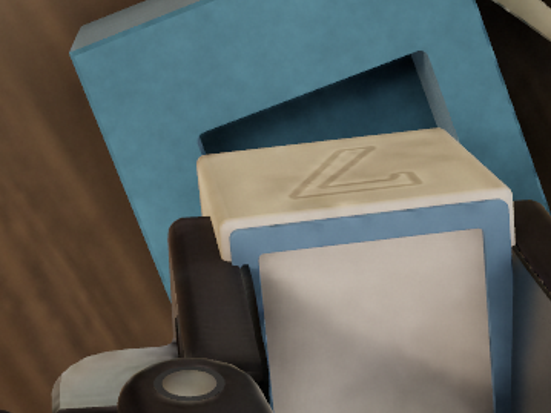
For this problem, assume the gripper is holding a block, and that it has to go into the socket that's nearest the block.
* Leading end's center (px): (330, 260)
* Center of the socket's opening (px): (351, 204)
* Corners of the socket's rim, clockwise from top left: (194, 136), (424, 46), (506, 270), (281, 355)
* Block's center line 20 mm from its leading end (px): (363, 314)
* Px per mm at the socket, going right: 7.2
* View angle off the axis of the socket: 14 deg
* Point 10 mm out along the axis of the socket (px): (361, 220)
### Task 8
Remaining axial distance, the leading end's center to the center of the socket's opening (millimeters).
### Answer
Can't tell exactly from nearly end-on: roughly 14 to 36 mm. A side view would settle it.
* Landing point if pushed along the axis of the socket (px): (307, 211)
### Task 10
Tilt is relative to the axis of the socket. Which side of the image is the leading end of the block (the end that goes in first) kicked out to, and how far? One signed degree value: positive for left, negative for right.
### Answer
3°
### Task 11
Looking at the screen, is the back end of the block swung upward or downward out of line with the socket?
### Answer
downward
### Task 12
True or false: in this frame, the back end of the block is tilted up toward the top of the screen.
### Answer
False
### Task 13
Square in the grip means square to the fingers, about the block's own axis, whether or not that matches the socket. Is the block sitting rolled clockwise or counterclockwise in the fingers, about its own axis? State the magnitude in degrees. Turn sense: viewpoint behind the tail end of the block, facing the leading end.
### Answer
4 deg counterclockwise
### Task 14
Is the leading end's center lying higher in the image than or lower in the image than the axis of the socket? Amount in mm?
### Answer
1.1 mm lower
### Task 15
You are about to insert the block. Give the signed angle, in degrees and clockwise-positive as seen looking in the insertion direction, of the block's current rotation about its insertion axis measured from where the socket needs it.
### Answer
+15°
